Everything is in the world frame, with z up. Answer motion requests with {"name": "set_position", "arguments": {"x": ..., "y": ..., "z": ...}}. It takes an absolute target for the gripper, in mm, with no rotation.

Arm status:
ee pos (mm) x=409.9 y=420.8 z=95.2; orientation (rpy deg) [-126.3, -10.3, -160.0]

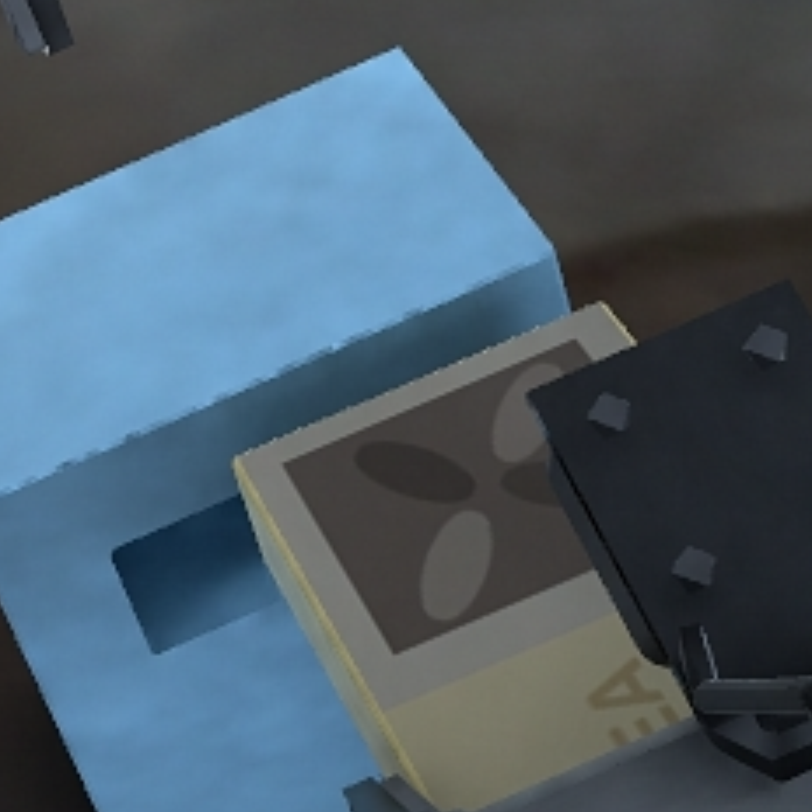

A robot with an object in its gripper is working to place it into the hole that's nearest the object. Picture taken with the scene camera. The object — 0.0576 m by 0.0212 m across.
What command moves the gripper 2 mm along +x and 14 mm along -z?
{"name": "set_position", "arguments": {"x": 411.9, "y": 420.8, "z": 81.2}}
